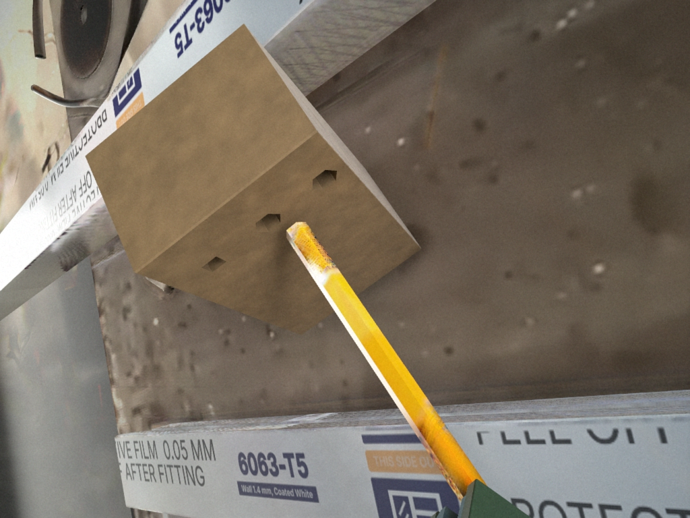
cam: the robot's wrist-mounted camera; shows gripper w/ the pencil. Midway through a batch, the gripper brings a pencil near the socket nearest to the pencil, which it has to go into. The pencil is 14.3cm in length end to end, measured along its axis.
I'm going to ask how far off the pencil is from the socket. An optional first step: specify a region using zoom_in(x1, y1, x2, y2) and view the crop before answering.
zoom_in(210, 190, 370, 350)
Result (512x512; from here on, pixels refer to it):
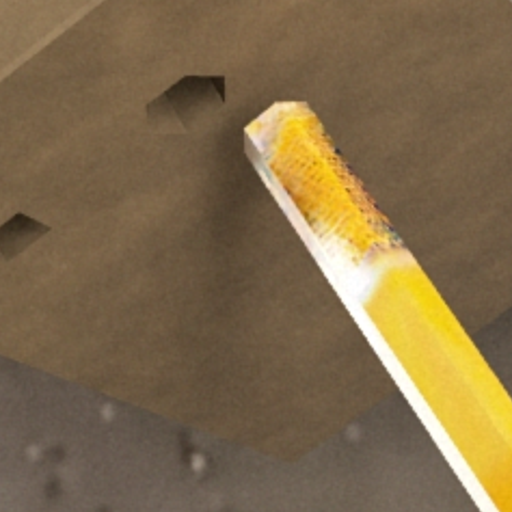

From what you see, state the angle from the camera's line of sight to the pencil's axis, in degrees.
59°

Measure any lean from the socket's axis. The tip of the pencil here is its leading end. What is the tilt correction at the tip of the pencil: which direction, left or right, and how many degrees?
Right, 3°

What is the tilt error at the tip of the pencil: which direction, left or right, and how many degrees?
Left, 3°

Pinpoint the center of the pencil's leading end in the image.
(275, 127)

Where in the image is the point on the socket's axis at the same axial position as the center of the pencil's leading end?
(216, 157)

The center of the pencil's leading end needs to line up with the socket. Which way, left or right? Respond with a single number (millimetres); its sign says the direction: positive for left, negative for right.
+6.7

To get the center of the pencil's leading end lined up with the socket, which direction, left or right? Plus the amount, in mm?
Left, 6.7 mm

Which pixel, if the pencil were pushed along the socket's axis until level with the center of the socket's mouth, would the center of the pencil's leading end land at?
(244, 75)

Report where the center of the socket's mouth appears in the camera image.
(186, 105)
